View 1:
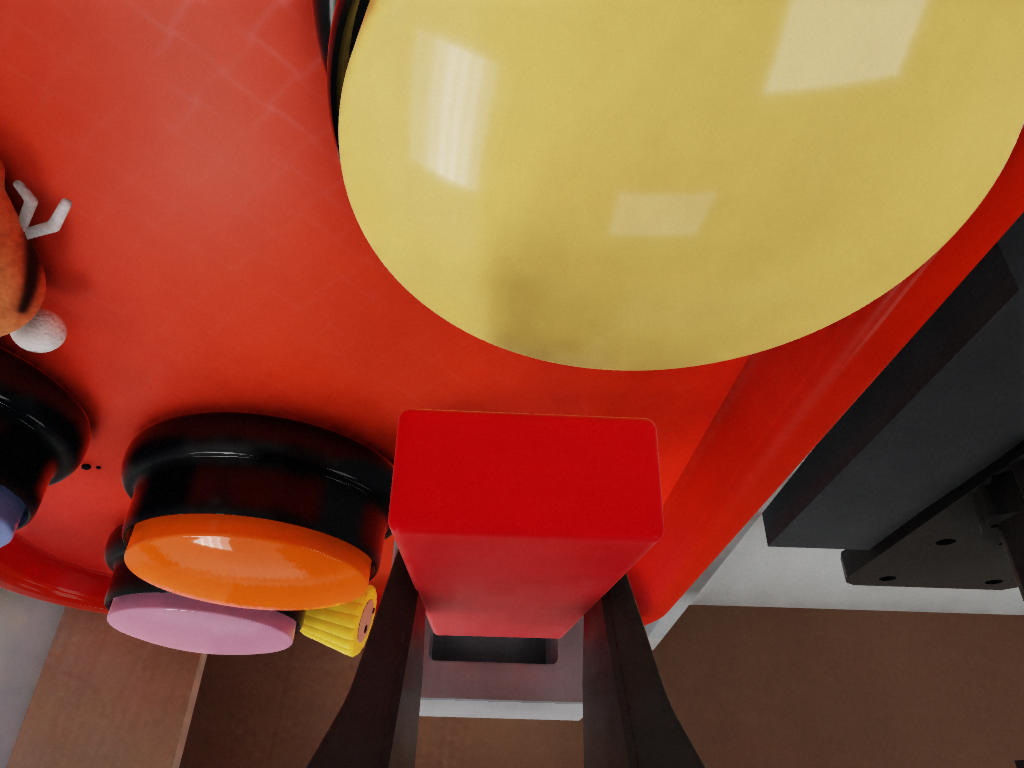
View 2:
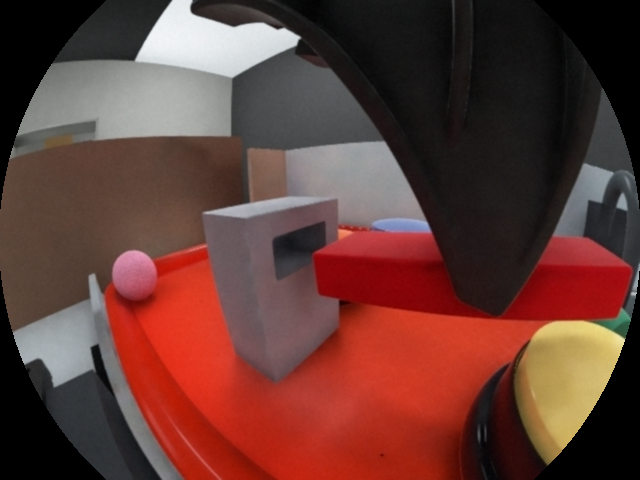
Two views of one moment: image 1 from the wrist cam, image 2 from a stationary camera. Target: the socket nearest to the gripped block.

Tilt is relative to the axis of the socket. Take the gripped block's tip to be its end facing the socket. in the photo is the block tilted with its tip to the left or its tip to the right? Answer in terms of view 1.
right

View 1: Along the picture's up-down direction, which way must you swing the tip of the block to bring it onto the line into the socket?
Downward

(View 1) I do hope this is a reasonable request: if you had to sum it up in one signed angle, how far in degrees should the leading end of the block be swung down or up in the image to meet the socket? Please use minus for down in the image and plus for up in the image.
-6.1°

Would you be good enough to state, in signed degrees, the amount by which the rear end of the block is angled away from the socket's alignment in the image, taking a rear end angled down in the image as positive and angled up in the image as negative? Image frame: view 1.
+6.1°

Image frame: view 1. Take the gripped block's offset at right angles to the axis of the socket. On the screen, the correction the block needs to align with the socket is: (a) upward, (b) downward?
(b) downward
